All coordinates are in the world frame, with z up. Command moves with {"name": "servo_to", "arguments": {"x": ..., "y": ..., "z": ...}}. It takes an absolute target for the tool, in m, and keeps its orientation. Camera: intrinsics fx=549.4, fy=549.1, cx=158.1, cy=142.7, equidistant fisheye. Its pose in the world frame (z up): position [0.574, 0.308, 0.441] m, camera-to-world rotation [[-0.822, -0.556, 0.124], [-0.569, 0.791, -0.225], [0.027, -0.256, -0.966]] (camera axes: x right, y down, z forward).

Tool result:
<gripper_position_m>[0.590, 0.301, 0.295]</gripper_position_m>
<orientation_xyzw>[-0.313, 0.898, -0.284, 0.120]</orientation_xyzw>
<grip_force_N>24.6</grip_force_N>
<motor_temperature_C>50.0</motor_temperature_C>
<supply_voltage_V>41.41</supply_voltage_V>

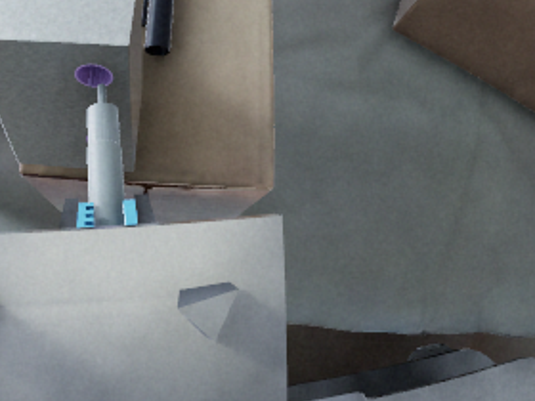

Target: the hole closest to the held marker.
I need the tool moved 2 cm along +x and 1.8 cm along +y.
{"name": "servo_to", "arguments": {"x": 0.610, "y": 0.319, "z": 0.295}}

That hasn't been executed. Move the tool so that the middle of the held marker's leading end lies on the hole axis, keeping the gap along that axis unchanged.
{"name": "servo_to", "arguments": {"x": 0.592, "y": 0.303, "z": 0.294}}

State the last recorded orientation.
[-0.313, 0.898, -0.284, 0.120]
